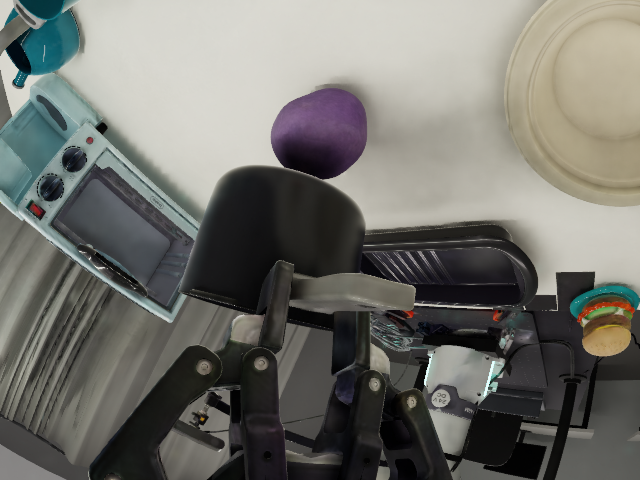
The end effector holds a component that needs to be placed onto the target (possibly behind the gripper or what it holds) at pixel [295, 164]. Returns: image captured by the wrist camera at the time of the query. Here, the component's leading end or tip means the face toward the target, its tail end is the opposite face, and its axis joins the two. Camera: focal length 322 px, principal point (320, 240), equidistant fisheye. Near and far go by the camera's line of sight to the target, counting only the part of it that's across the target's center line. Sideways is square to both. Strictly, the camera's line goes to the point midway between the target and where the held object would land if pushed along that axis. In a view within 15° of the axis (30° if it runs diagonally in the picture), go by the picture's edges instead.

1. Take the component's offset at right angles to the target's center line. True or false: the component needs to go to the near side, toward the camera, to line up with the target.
True
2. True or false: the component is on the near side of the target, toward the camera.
False
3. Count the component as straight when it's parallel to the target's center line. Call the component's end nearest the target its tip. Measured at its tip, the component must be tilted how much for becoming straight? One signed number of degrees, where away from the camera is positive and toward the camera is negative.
+10.2°
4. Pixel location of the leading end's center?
(292, 196)
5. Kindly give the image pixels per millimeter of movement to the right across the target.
1.4
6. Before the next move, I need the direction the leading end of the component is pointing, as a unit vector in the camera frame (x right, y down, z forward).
[0.24, -0.94, 0.23]
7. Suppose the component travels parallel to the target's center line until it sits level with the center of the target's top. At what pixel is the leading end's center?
(304, 174)
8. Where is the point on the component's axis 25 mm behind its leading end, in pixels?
(282, 229)
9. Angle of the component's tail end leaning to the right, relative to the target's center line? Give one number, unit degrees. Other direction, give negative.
12.8
